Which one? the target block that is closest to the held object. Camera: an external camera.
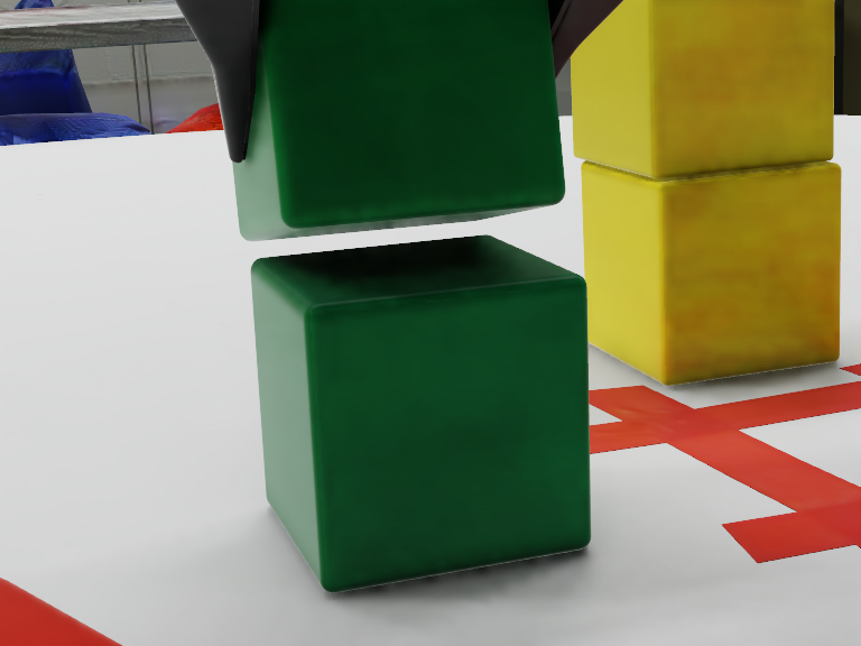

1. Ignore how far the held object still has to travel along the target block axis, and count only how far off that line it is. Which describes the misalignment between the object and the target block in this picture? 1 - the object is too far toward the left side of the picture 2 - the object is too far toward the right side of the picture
1
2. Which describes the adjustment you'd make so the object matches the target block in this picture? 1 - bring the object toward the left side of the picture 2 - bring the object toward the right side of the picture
2
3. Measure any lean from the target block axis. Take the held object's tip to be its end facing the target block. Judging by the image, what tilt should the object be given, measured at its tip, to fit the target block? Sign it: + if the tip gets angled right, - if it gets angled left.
-3°
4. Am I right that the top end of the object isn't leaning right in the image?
Yes
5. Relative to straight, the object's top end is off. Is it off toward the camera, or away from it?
away
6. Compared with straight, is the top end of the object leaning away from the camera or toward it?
Away
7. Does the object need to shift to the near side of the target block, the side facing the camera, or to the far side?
near
